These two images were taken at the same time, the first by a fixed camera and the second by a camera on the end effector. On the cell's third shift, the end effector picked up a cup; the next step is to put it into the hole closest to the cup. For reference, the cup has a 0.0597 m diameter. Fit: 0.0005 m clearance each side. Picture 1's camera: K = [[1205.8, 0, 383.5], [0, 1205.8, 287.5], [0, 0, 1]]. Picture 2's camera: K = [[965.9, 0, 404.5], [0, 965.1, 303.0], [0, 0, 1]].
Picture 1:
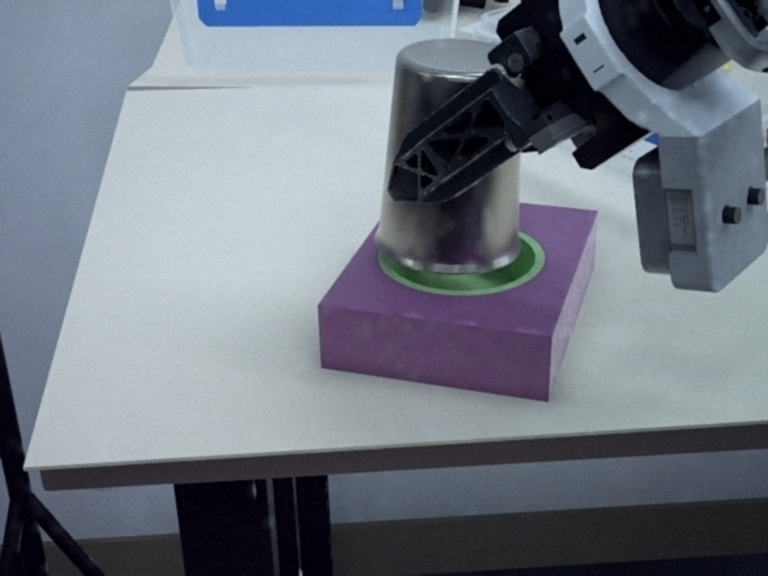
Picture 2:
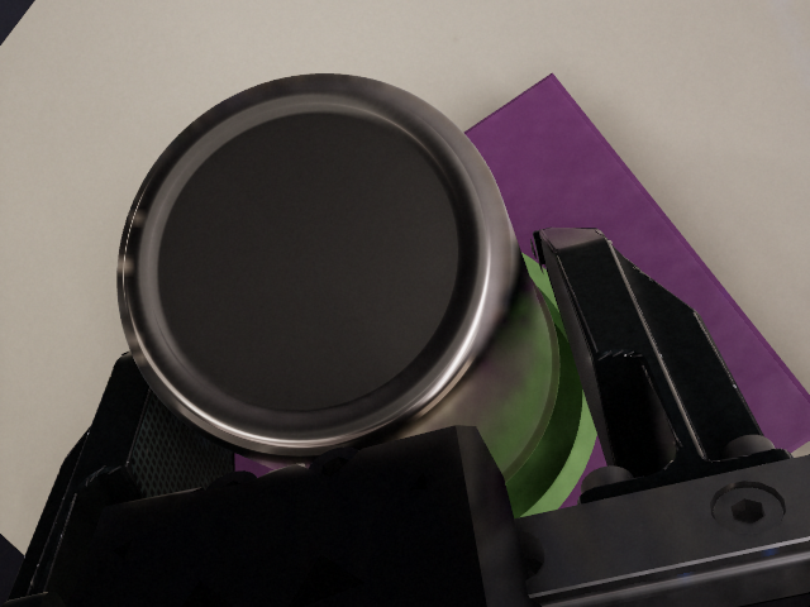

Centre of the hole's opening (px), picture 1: [461, 255]
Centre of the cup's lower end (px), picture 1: [447, 241]
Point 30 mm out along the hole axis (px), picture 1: [461, 188]
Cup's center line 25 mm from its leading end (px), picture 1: [451, 185]
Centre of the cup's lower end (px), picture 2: [405, 364]
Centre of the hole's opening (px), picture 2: [428, 390]
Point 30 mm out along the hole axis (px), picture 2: [396, 361]
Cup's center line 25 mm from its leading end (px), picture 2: [383, 340]
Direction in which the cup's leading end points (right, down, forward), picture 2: [0.16, 0.23, 0.96]
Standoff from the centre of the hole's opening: 5.9 mm
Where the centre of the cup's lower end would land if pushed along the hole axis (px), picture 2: [411, 370]
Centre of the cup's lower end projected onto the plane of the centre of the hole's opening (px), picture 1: [447, 254]
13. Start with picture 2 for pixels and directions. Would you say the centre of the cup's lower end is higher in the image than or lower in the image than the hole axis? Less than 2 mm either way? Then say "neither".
Higher
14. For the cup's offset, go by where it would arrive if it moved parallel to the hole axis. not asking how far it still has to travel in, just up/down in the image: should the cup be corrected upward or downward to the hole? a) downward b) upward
a
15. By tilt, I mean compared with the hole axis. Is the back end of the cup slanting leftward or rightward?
It slants rightward.
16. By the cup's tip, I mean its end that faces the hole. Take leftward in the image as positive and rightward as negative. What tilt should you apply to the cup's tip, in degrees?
-3°
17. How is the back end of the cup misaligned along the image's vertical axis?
Tilted down
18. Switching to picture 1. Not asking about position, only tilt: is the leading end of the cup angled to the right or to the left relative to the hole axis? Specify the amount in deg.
3° left
